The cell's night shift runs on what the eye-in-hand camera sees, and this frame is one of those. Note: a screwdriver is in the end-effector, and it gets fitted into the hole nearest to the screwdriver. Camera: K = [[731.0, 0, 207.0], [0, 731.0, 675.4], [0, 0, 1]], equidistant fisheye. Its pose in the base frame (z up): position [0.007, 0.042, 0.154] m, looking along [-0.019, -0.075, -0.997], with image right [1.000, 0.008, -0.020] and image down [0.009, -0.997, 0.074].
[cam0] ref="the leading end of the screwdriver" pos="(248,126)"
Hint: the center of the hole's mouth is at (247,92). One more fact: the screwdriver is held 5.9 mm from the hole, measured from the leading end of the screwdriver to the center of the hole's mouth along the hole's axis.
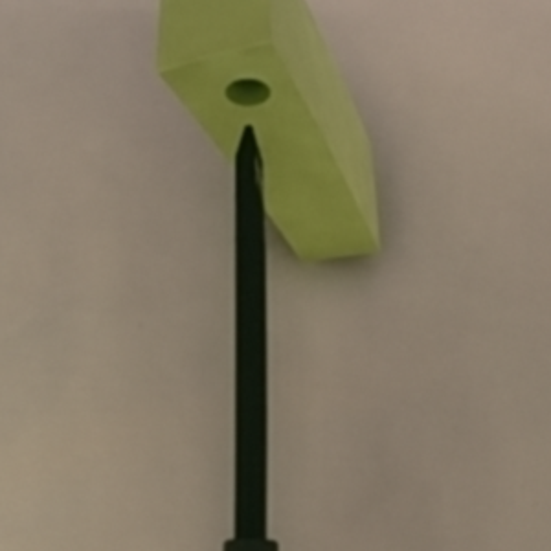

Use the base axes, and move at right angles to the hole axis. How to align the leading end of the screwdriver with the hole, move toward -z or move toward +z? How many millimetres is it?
1.9 mm +z
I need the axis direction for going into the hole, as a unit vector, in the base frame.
[0.00, 1.00, 0.00]
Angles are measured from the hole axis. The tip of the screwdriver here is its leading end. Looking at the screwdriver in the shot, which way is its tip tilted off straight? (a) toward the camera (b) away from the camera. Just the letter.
a
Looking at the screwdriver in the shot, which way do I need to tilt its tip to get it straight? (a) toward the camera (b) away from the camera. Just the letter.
b
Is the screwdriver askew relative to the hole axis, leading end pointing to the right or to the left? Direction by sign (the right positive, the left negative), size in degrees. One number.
0
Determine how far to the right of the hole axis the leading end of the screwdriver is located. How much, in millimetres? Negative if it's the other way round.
0.0
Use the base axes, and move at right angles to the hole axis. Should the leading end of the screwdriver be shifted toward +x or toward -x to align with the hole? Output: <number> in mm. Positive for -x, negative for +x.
0.1
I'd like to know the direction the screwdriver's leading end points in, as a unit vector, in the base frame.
[0.00, 1.00, 0.05]
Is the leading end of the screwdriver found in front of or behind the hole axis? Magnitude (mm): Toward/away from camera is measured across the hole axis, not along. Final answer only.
1.9 mm behind
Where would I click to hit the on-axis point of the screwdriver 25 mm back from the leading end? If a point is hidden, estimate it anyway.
(250,262)
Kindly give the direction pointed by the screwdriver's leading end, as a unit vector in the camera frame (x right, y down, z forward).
[0.01, -0.99, -0.12]
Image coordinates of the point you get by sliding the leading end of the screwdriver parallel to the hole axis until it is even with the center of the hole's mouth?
(248,99)
